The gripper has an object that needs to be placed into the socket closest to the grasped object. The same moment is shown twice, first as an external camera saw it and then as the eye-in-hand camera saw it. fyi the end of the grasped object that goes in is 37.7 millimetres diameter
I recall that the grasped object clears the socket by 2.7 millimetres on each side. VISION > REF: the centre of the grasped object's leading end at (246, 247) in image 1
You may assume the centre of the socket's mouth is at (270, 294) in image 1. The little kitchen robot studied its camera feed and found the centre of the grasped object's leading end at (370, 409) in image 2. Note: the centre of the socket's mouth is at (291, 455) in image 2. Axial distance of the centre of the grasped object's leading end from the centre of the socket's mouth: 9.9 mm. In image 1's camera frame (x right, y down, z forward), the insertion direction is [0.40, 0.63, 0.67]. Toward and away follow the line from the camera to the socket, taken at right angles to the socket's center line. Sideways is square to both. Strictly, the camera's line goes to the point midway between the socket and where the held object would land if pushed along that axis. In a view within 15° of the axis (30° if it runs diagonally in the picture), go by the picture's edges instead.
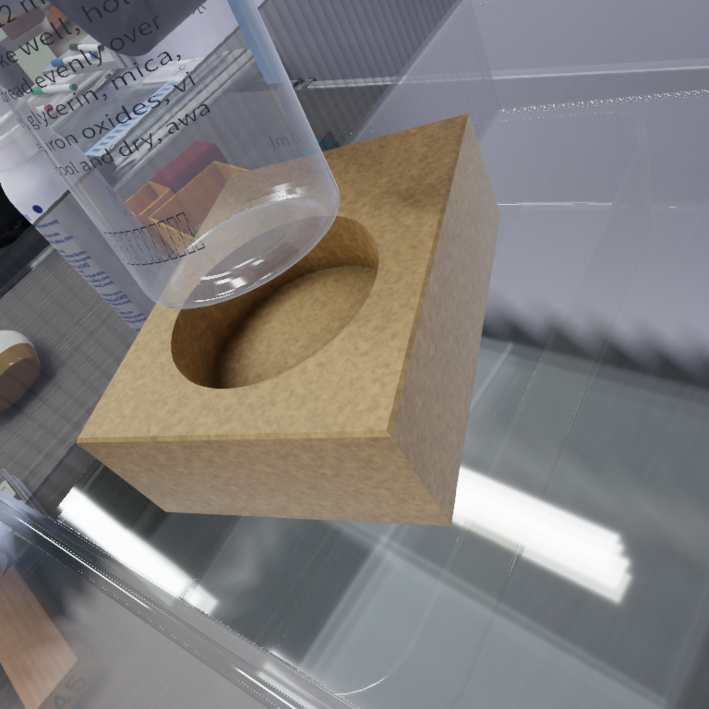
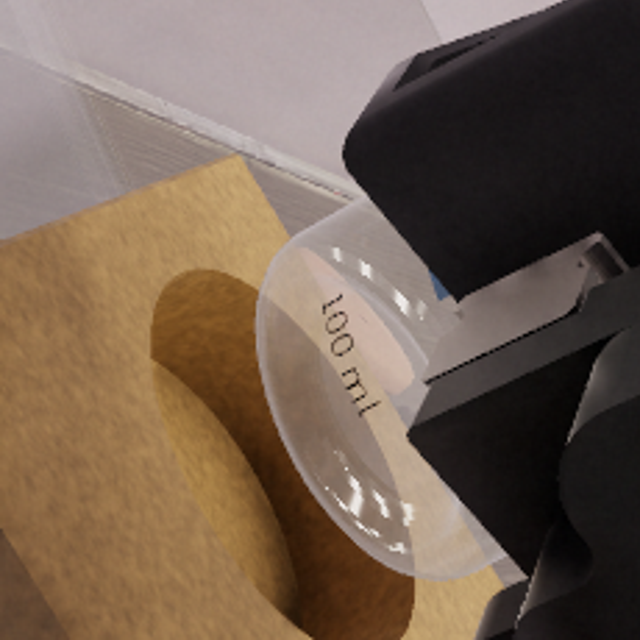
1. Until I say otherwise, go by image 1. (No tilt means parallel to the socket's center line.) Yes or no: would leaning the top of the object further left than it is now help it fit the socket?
yes
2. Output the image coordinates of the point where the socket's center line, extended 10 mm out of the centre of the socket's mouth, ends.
(242, 254)
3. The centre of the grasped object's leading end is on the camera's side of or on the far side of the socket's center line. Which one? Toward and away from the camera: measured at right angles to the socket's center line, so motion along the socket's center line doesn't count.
far side
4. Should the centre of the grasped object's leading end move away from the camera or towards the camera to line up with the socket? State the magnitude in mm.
towards, 1.3 mm
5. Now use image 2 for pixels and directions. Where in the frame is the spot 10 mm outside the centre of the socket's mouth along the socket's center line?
(377, 404)
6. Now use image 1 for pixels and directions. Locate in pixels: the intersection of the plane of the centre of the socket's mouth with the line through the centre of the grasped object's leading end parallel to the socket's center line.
(274, 286)
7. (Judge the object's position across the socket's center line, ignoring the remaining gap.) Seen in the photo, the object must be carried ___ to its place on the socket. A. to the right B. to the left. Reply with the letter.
B
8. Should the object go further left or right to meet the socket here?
left
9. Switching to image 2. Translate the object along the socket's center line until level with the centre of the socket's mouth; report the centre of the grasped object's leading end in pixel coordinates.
(285, 460)
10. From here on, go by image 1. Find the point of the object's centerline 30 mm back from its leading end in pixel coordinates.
(149, 79)
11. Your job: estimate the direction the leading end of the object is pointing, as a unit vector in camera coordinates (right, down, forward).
[0.38, 0.73, 0.57]
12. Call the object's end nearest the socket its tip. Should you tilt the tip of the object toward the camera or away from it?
away
